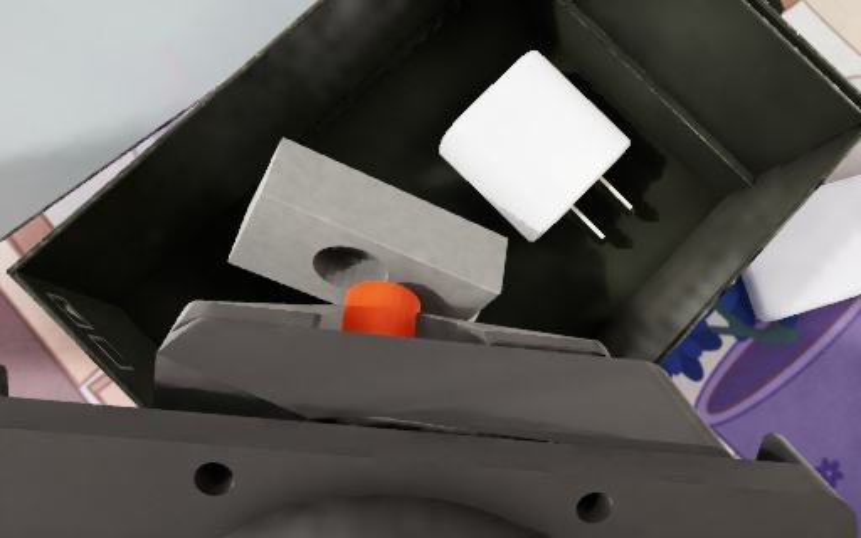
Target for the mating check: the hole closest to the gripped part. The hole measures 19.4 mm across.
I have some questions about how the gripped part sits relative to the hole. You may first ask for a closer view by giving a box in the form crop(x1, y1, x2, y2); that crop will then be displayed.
crop(240, 170, 500, 430)
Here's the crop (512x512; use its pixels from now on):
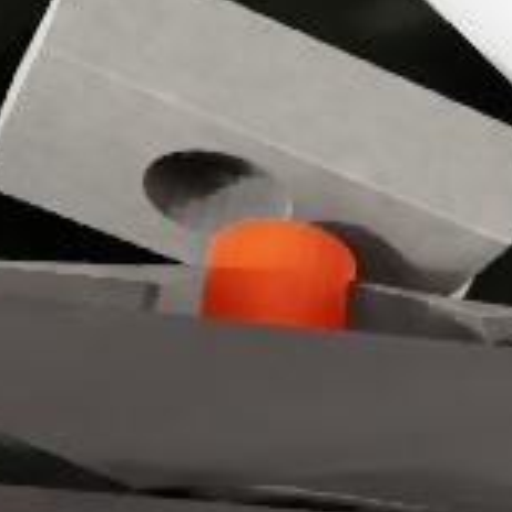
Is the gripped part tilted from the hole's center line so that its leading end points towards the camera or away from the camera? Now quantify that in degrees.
Away, 1°
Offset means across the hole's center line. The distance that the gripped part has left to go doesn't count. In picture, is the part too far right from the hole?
Yes
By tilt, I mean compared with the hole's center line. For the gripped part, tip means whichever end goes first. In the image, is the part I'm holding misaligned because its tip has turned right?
No
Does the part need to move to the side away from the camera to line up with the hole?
No
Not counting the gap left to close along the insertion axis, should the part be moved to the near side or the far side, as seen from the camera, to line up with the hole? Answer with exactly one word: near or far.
near
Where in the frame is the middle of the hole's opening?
(217, 196)
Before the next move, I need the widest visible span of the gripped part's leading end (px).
148 px
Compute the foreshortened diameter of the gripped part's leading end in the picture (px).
79 px
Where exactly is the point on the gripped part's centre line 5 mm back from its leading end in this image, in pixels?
(276, 294)
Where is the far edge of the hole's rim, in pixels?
(209, 236)
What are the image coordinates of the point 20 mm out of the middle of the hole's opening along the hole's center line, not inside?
(180, 332)
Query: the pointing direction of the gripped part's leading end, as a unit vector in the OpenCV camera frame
[0.10, -0.81, 0.57]
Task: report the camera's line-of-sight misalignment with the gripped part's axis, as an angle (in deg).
58°
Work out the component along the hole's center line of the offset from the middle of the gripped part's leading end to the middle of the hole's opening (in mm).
5.7 mm
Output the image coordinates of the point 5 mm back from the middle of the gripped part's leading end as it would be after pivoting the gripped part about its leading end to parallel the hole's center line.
(273, 294)
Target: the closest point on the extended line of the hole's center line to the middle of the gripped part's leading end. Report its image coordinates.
(207, 233)
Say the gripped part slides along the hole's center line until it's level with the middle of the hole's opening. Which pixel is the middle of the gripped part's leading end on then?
(290, 223)
